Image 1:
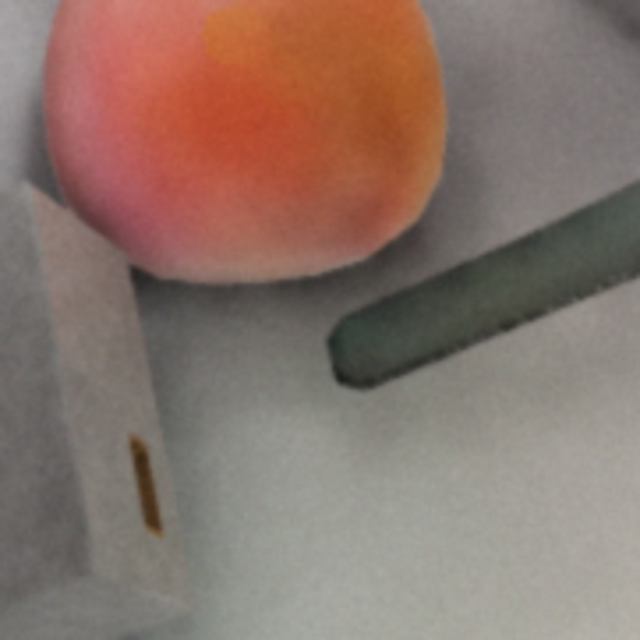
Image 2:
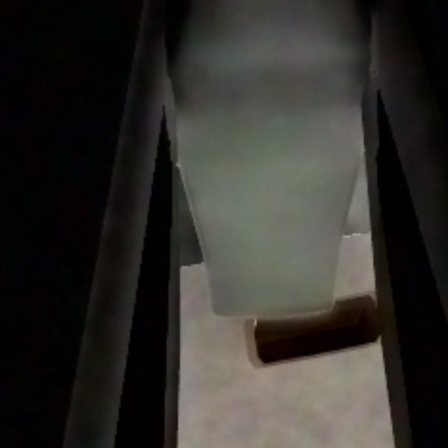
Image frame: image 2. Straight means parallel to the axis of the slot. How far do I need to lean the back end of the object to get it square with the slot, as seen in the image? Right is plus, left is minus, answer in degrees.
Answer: 2°

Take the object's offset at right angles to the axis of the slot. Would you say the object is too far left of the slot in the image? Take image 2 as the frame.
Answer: Yes

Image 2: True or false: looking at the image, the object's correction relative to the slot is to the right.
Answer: True

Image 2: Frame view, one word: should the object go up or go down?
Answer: up

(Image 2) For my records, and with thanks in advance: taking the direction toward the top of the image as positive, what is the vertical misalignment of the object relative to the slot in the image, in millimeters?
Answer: -2 mm

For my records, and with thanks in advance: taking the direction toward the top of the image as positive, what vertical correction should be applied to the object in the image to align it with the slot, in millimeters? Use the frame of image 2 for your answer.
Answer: +2 mm

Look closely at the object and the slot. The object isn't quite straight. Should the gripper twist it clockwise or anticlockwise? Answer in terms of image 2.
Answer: anticlockwise

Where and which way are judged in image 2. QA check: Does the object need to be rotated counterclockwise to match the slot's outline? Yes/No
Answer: Yes

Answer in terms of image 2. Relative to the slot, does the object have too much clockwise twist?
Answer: Yes.
